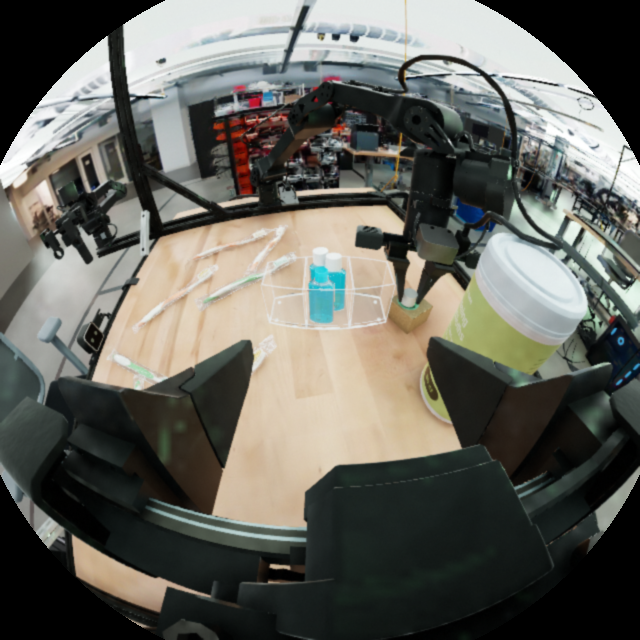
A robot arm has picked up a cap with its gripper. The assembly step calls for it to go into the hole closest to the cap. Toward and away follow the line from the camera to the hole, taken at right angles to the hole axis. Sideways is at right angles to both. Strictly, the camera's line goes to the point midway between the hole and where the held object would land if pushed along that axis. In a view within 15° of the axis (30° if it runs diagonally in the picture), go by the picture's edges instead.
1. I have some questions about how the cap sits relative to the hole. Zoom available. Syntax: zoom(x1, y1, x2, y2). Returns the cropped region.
zoom(360, 260, 460, 360)
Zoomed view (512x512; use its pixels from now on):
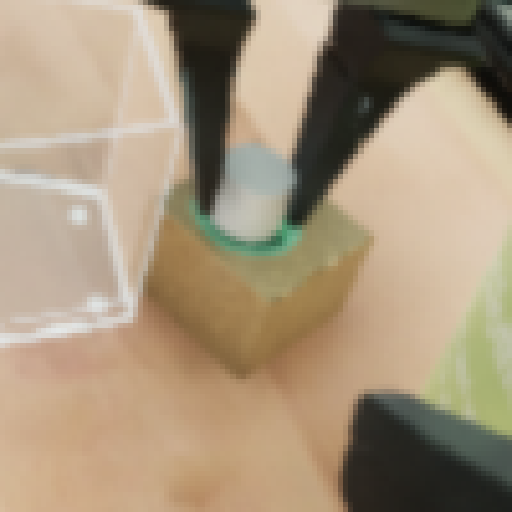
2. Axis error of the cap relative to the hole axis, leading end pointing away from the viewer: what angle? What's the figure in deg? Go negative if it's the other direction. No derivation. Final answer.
0
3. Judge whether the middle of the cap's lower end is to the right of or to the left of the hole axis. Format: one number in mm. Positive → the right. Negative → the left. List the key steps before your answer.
Leading end at x=243, y=213, hole at x=247, y=214
Gap along the axis ≈ 2.3 mm
Pushed straight in, it lands at x=241, y=219
Its miss has a component of 4.0 px to the left
Scale that way ≈ 3.33 px/mm
Offset = 4.0 / 3.33 = 1.2 mm
Answer: -1.2
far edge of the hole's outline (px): x=256, y=185
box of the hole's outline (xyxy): [201, 181, 293, 249]
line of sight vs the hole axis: 49°
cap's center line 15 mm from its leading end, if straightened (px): x=255, y=176
